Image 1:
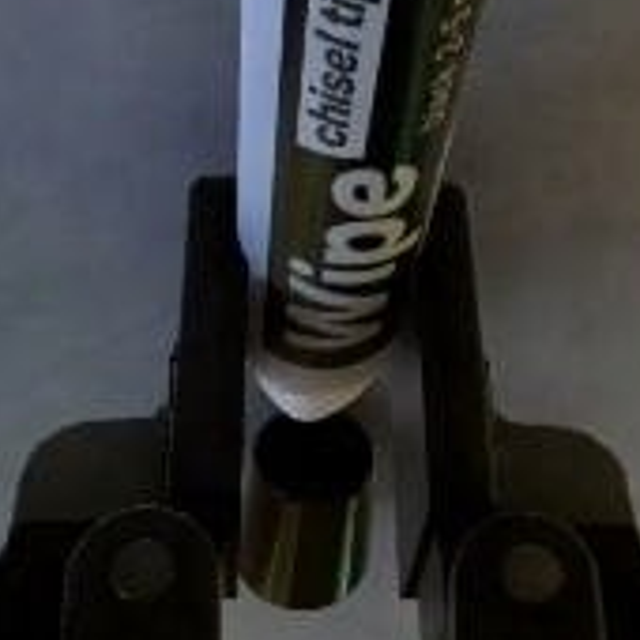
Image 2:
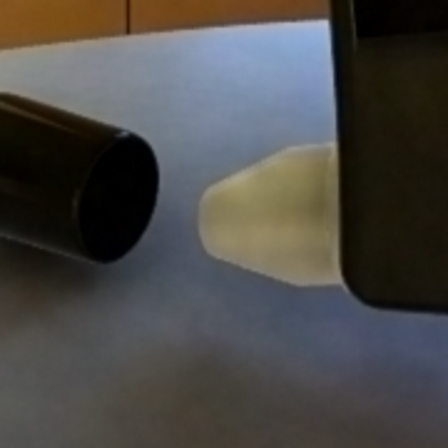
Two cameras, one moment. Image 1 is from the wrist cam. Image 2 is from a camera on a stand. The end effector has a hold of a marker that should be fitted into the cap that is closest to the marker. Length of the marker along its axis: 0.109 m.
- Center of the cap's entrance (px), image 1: (314, 452)
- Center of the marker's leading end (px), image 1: (308, 390)
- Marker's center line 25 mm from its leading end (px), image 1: (321, 297)
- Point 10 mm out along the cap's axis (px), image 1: (321, 402)
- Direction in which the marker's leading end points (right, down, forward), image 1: [-0.11, 0.55, 0.83]
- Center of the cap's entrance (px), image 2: (120, 200)
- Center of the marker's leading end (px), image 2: (216, 221)
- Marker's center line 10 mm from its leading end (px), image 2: (298, 216)
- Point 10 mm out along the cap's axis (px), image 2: (190, 221)
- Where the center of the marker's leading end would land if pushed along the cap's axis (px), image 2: (130, 195)
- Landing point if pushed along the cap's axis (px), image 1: (300, 452)
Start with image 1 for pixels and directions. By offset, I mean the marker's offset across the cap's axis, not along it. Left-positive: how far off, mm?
1.8 mm
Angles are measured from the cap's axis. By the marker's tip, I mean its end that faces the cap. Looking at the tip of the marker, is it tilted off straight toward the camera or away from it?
Away
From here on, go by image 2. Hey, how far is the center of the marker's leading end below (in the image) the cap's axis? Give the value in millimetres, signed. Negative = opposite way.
-0.8
